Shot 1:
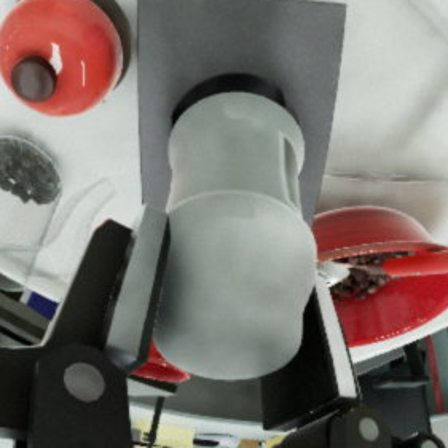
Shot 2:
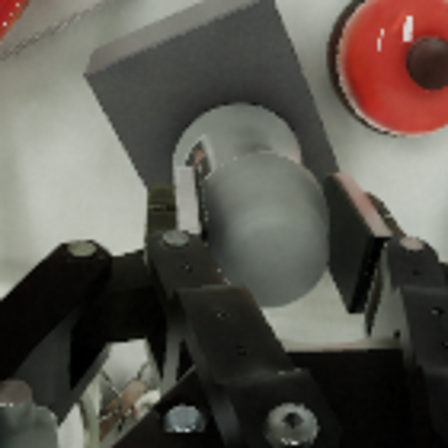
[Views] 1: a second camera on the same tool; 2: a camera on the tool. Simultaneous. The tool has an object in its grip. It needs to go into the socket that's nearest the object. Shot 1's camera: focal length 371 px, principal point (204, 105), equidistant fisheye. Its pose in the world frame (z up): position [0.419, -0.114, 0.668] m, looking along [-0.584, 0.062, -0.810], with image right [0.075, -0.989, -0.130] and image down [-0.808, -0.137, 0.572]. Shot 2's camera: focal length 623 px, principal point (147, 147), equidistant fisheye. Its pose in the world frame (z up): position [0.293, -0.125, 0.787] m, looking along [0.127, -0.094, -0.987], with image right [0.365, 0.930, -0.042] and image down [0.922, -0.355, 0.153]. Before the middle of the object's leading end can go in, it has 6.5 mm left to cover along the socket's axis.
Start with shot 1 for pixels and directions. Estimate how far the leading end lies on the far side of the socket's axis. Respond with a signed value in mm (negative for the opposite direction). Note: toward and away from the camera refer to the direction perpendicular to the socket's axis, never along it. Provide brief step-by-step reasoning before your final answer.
Shot 1: leading end at (236, 152), socket at (234, 138)
Shot 2: leading end at (237, 165), socket at (238, 162)
Let g be the gap along the axis, d the offset away from shot 1's camera, and s the offset to the right in shot 1
s ≈ -0.6 mm
In shot 1 it looks 4.7 mm out along the axis: 0.42 g + 0.91 d + 0.01 s = 4.7
In shot 2 it looks 1.2 mm out along the axis: 0.49 g - 0.76 d + 0.43 s = 1.2
Solving: g = 6.4 mm, d = 2.2 mm
Answer: 2.2
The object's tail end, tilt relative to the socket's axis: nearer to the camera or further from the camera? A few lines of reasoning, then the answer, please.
If it were straight, the object would be seen about 27° from end-on
It's seen about 33° from end-on
Its tail end leans 33 - 27 = 6° further from the camera, so its leading end points nearer to the camera
Answer: further
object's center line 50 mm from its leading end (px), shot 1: (230, 275)
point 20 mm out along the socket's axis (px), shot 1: (241, 165)
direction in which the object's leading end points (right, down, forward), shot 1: [0.09, -0.44, 0.89]
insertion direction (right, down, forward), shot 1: [-0.02, -0.32, 0.95]
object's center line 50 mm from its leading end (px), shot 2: (261, 228)
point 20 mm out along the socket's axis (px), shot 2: (242, 191)
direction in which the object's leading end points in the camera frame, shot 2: [0.00, -0.31, 0.95]
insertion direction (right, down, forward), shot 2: [0.05, -0.46, 0.89]
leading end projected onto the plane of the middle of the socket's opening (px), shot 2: (235, 156)
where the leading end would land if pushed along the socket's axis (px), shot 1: (234, 144)
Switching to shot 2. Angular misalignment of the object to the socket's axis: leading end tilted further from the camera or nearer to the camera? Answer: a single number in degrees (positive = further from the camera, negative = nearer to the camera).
9
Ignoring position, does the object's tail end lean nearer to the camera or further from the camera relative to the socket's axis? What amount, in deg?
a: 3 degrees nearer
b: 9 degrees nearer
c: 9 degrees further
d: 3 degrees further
b
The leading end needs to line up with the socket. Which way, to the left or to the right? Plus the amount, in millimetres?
right, 0.6 mm
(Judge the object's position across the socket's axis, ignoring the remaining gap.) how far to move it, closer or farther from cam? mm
farther, 2.2 mm
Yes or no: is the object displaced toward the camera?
Yes
